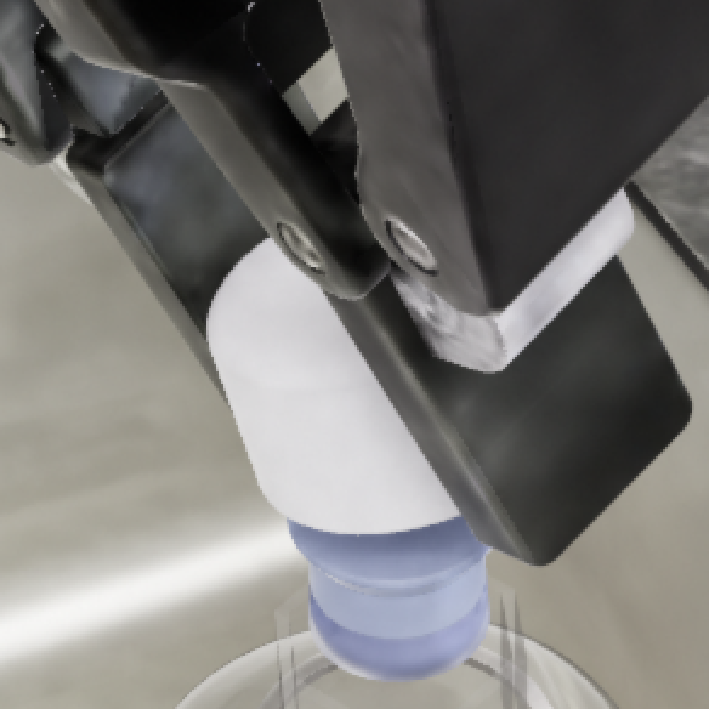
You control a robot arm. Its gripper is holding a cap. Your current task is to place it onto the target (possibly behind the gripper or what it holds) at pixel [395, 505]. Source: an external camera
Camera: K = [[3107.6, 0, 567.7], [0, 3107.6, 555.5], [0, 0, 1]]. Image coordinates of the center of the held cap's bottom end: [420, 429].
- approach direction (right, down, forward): [-0.01, 0.72, 0.69]
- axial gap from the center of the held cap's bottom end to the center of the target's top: 6.3 mm
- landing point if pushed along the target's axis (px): [421, 478]
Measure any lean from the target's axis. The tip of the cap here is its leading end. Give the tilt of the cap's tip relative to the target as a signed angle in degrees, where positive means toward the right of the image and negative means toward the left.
+14°
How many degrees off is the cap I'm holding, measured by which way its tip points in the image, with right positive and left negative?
14°
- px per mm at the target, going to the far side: 7.2
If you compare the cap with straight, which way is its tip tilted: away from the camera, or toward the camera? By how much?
Toward the camera, 8 degrees
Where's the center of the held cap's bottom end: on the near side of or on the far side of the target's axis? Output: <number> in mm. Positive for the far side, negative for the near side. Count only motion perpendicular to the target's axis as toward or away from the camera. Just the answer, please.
3.6
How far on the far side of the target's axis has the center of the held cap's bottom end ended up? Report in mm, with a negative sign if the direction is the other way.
3.6
